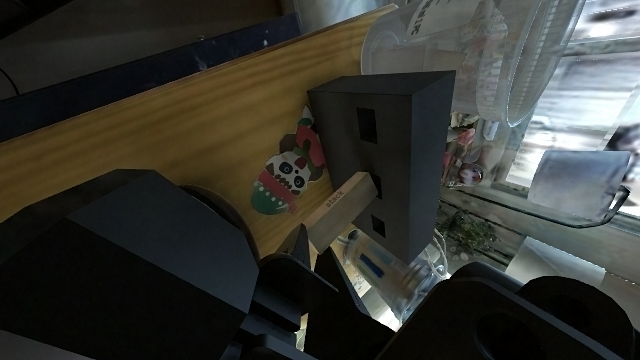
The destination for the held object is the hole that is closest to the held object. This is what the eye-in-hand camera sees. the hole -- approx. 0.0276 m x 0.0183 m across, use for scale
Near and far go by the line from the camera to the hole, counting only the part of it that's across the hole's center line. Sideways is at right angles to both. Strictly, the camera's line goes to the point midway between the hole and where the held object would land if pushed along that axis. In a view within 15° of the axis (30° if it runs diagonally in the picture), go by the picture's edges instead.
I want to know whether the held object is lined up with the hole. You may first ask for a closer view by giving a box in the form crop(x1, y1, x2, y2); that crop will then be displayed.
crop(260, 130, 400, 270)
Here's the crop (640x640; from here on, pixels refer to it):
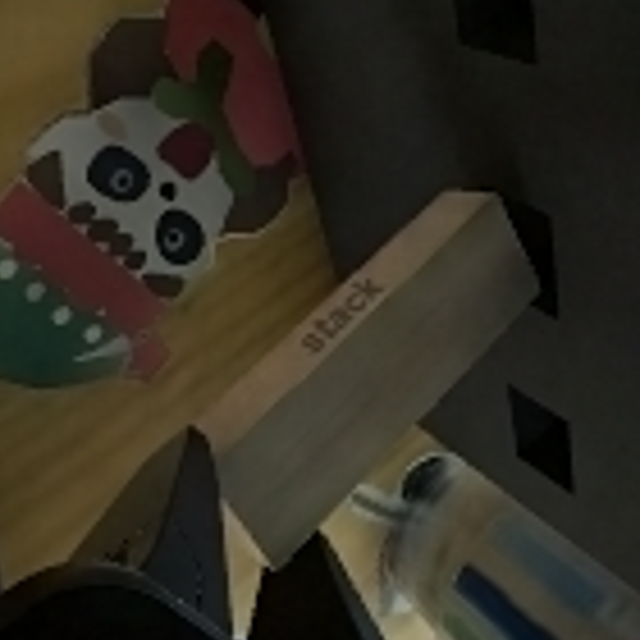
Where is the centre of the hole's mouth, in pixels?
(519, 252)
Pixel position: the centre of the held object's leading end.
(493, 239)
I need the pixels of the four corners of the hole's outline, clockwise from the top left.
(479, 183), (550, 214), (559, 320), (493, 285)
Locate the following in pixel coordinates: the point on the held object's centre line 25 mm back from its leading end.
(412, 319)
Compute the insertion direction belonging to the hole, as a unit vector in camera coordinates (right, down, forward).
[0.78, -0.50, 0.36]
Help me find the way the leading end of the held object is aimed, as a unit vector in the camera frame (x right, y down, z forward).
[0.70, -0.59, 0.40]
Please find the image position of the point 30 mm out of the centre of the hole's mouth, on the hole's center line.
(413, 332)
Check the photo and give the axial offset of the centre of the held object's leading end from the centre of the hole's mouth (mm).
6.9
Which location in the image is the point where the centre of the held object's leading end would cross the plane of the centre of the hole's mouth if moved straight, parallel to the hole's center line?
(517, 221)
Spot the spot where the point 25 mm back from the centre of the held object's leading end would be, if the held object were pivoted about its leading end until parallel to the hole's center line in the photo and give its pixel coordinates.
(401, 306)
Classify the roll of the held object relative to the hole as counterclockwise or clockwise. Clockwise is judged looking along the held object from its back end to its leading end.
Counterclockwise
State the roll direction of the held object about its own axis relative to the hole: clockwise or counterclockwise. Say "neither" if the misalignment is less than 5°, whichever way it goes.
Counterclockwise
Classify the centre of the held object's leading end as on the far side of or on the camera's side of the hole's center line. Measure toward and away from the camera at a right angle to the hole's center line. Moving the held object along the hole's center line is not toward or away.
Camera's side
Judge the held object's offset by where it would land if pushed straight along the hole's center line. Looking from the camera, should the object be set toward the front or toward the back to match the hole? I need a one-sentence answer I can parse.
It should be set toward the back.
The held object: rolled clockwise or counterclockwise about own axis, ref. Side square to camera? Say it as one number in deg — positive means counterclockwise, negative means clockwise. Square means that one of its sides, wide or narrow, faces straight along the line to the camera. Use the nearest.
-35
